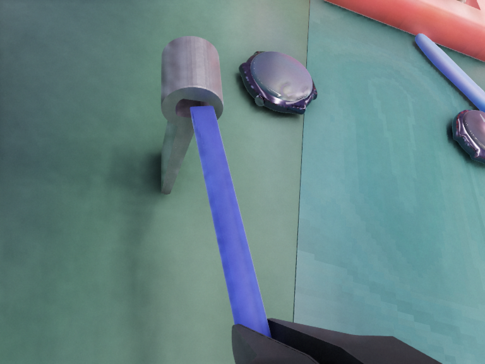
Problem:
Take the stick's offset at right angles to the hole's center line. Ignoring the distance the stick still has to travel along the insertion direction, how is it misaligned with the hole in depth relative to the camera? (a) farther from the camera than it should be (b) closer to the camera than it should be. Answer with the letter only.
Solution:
b

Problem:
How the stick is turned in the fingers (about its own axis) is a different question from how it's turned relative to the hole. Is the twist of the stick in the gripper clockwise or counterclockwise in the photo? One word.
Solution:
counterclockwise

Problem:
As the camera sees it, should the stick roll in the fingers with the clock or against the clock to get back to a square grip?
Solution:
with the clock

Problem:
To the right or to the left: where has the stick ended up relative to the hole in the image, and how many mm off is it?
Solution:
To the right, 3.1 mm

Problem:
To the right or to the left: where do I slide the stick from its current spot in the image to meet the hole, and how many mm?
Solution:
To the left, 3.1 mm

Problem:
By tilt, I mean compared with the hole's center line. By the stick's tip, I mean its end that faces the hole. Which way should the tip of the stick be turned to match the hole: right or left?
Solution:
Right

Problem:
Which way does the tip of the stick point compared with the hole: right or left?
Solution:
Left
